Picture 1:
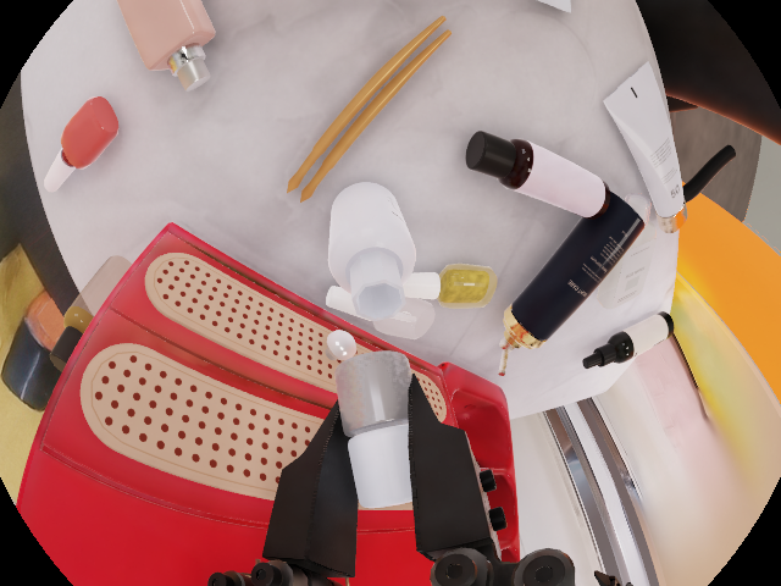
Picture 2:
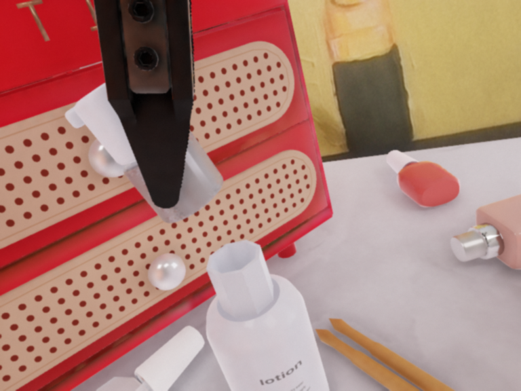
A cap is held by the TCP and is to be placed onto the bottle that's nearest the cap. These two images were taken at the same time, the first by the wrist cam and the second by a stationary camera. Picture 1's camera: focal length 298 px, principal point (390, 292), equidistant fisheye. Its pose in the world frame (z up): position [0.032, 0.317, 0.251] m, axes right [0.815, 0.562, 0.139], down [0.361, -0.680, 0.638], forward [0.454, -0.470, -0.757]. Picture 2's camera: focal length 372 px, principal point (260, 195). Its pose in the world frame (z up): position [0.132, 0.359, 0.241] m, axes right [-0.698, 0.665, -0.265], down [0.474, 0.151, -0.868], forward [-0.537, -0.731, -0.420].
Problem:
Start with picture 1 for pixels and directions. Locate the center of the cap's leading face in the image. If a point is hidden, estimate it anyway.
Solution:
(371, 366)
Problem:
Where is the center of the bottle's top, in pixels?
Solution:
(379, 301)
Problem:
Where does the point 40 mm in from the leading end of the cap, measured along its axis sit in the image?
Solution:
(397, 485)
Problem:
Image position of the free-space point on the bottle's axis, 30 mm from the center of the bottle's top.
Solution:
(390, 369)
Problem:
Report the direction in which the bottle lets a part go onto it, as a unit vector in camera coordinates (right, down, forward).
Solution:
[-0.14, -0.64, 0.76]
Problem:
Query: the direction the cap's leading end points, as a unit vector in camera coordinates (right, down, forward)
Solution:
[-0.21, -0.80, 0.56]
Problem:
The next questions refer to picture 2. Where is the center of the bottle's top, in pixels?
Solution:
(233, 256)
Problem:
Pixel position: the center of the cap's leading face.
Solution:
(194, 199)
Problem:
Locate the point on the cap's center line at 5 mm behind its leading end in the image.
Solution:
(185, 188)
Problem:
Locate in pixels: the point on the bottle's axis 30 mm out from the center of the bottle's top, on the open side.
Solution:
(205, 180)
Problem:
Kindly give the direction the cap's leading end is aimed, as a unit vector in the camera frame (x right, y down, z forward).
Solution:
[0.51, 0.76, 0.40]
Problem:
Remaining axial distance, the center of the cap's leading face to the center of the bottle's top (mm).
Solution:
21.4 mm
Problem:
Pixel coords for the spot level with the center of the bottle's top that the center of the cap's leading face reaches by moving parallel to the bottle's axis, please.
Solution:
(214, 250)
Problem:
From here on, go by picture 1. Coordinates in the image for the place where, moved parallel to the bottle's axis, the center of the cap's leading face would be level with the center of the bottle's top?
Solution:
(365, 321)
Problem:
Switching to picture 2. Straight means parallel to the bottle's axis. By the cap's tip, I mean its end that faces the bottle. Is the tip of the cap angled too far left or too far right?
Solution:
Too far right
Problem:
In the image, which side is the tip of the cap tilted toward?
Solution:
Right
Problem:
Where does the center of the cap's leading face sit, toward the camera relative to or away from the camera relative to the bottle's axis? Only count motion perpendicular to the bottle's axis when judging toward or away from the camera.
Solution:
away
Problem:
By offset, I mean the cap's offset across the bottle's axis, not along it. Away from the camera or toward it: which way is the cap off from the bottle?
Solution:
away
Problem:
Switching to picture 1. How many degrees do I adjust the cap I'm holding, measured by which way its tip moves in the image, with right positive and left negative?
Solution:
3.7°
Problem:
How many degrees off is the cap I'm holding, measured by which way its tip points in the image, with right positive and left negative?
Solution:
-3.7°
